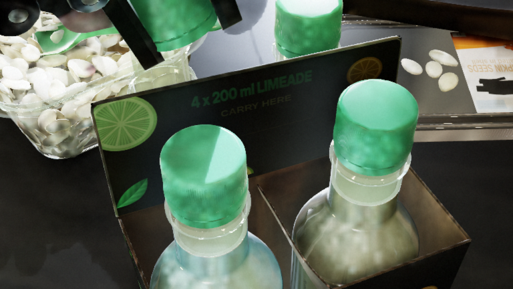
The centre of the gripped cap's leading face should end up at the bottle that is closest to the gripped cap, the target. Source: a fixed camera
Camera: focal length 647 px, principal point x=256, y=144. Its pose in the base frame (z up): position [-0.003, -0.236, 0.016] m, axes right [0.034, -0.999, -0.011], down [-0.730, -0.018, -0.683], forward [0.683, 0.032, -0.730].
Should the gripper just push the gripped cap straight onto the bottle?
No. Tilt the gripped cap's rear end 19° right and 13° toward the camera, pivoting on its lower end. Move the gripped cap 9.3 mm left and 5.1 mm away from the camera. Then slide it straight on.
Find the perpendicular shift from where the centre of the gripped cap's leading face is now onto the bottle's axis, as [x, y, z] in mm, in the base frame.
[3.1, 10.2, 0.0]
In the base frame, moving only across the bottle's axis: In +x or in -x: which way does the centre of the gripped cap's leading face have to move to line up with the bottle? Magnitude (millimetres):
3.1 mm +x
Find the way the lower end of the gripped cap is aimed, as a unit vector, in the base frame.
[-0.15, -0.36, -0.92]
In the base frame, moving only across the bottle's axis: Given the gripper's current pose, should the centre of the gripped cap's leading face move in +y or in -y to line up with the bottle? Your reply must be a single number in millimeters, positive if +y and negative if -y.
10.2
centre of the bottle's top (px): x=157, y=47
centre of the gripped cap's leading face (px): x=183, y=30
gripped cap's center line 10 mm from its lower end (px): x=170, y=4
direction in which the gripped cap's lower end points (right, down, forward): [0.36, 0.75, 0.56]
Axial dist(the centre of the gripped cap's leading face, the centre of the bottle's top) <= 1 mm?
no
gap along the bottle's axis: 9.7 mm
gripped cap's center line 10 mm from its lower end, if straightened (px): x=180, y=4
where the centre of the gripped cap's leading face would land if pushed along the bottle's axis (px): x=186, y=53
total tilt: 23°
